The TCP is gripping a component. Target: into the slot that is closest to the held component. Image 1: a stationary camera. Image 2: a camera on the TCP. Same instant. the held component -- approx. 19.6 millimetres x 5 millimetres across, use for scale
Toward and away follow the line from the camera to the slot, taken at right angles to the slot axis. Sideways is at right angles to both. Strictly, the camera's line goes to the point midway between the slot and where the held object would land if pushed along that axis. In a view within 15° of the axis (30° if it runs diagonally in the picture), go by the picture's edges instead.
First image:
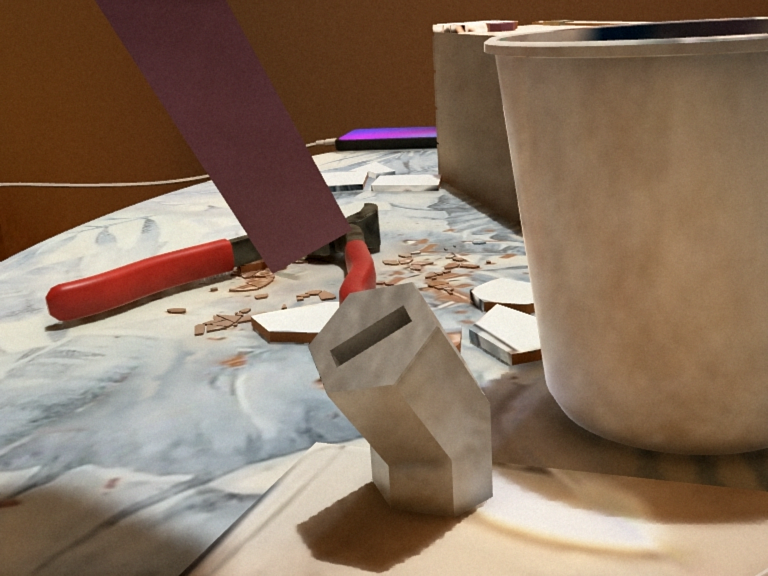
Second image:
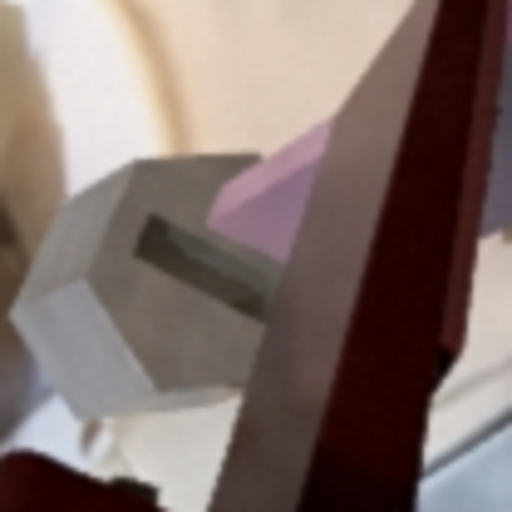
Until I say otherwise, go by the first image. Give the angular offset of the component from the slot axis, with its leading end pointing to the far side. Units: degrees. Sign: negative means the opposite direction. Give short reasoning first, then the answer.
If it were straight, the component would be seen about 53° from end-on
It's seen about 56° from end-on
Its rear end leans 56 - 53 = 3° to the far side, so its leading end points to the near side
=> -3

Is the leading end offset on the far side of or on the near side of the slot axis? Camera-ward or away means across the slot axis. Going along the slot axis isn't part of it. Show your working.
The first image: leading end at [309, 246], slot at [370, 336]
The second image: leading end at [286, 240], slot at [209, 269]
Let g be the gap along the axis, d the offset away from the first image's camera, and s the offset to the right in the first image
s ≈ 1.2 mm
In the first image it looks 23.6 mm out along the axis: 0.73 g + 0.69 d = 23.6
In the second image it looks 9.6 mm out along the axis: 0.37 g - 0.6 d - 0.71 s = 9.6
Solving: g = 30.8 mm, d = 1.6 mm
=> far side

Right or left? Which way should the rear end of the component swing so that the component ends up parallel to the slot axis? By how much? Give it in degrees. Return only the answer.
left, 5°
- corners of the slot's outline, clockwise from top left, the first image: [329, 350], [403, 305], [412, 321], [336, 367]
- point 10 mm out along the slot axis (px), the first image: [351, 311]
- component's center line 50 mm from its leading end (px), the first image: [193, 52]
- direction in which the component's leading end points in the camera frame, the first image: [0.38, 0.68, 0.62]
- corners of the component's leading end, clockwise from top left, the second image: [221, 186], [365, 255], [350, 293], [205, 225]
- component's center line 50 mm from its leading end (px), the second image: [428, 166]
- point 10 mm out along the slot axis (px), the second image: [237, 257]
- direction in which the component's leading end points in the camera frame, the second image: [-0.38, 0.33, 0.87]
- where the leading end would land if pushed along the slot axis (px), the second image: [197, 279]
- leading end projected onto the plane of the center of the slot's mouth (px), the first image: [371, 329]
